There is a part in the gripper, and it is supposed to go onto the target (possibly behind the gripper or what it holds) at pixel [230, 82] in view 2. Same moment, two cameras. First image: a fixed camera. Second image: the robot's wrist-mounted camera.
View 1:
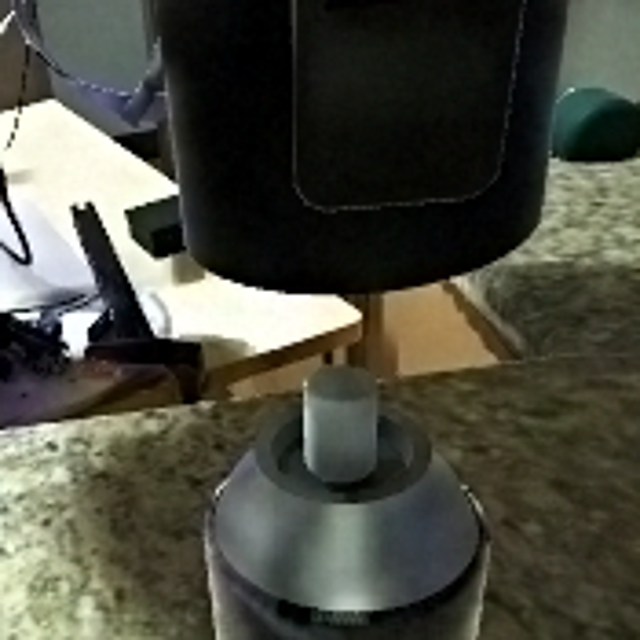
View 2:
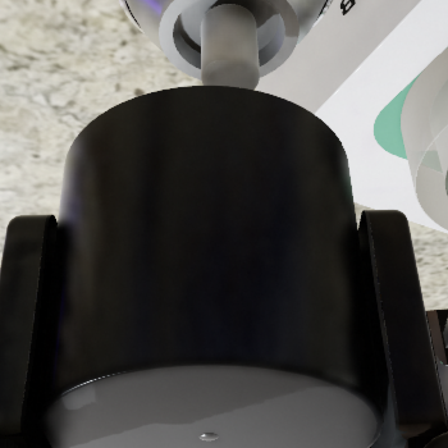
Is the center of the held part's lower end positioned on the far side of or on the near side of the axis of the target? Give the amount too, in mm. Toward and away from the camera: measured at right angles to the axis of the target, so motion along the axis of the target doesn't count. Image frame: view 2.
2.0 mm to the near side
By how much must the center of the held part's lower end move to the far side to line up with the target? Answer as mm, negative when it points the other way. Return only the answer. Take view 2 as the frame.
2.0
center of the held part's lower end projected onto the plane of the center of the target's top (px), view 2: [205, 76]
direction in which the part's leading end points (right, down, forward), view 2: [0.00, -0.79, 0.61]
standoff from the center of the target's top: 26.7 mm
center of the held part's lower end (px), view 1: [351, 216]
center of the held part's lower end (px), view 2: [206, 181]
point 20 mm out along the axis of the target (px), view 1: [341, 272]
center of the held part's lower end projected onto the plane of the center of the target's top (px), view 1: [349, 363]
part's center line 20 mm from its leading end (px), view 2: [207, 277]
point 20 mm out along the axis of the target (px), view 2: [233, 158]
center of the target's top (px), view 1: [340, 381]
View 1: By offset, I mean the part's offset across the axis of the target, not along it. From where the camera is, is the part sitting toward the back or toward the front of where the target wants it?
back
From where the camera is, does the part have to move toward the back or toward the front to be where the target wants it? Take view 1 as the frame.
front
